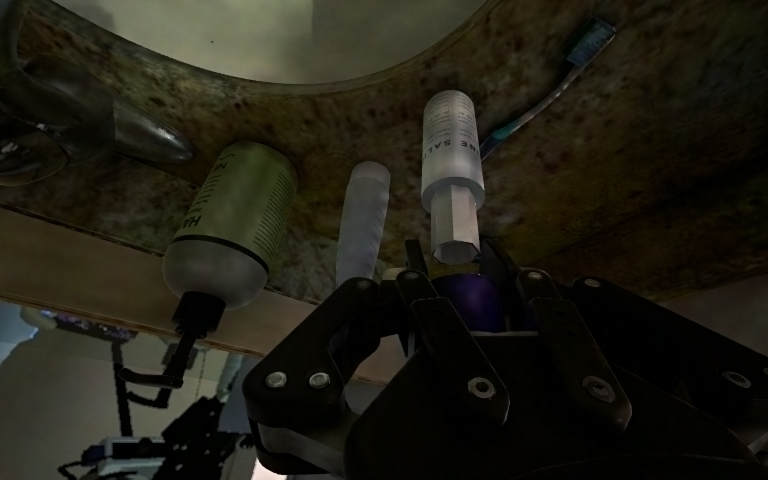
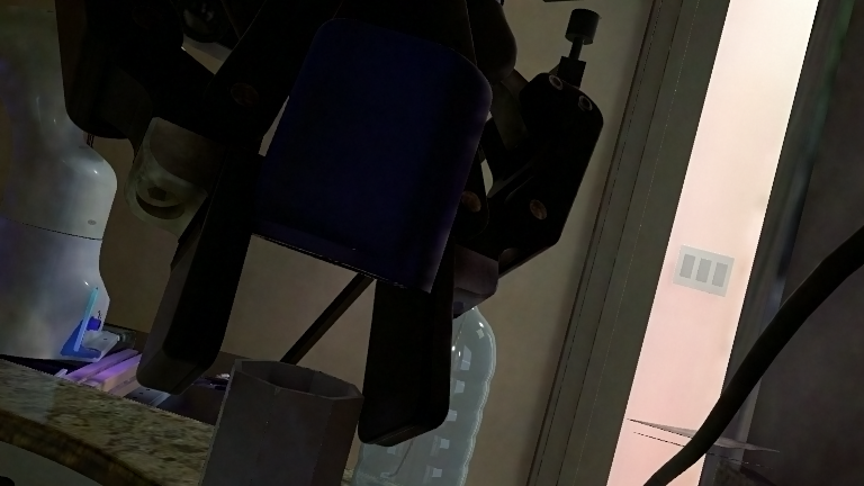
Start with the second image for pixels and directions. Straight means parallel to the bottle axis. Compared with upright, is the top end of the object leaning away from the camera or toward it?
away

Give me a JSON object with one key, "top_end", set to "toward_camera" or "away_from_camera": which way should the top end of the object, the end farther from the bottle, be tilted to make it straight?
{"top_end": "toward_camera"}

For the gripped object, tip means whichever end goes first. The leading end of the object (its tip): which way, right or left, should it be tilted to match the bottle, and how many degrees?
Right, 4°
